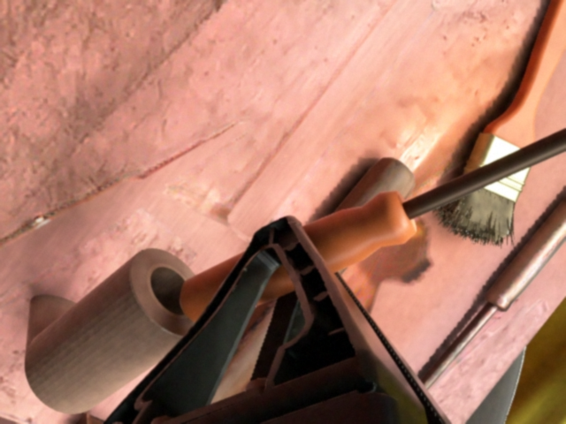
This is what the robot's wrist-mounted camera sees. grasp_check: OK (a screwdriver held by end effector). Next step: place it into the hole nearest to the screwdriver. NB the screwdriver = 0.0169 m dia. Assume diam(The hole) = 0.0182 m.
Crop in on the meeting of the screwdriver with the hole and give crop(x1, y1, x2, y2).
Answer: crop(80, 144, 360, 424)
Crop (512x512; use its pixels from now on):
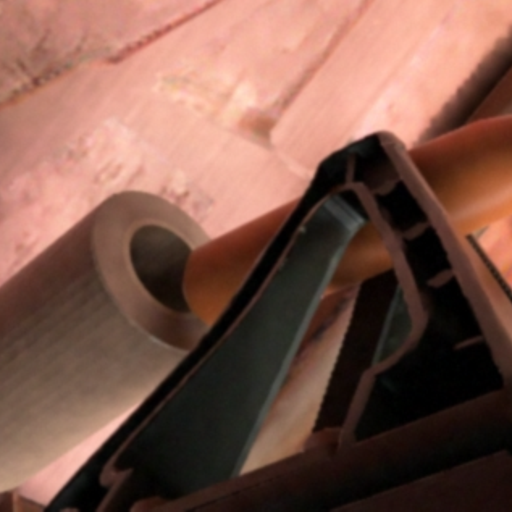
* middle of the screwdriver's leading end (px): (200, 294)
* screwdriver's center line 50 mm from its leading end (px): (438, 190)
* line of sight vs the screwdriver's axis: 52 deg
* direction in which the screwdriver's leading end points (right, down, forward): [-0.82, 0.40, 0.40]
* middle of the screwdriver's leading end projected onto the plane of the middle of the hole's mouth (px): (190, 301)
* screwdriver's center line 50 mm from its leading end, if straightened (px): (414, 138)

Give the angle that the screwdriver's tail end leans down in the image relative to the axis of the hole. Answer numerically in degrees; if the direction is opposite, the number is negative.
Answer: +10

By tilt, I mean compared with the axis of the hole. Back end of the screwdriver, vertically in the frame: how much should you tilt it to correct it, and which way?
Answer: 10°, up

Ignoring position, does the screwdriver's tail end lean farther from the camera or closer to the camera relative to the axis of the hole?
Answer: closer

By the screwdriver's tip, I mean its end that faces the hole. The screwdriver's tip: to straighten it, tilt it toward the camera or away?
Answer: Toward, by 4°.
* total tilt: 11 deg
